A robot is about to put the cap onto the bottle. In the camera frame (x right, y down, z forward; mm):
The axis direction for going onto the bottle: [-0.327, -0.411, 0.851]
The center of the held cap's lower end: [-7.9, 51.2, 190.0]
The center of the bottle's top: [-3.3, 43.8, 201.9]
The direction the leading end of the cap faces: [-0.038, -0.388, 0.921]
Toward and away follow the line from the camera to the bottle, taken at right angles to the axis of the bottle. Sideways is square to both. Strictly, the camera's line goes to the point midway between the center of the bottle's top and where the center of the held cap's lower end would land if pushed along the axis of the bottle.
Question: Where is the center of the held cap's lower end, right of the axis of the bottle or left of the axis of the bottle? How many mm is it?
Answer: 8.9 mm left

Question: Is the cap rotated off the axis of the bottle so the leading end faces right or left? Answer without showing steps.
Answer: right

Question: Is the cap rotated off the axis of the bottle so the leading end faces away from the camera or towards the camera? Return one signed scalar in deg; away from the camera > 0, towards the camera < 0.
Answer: 9
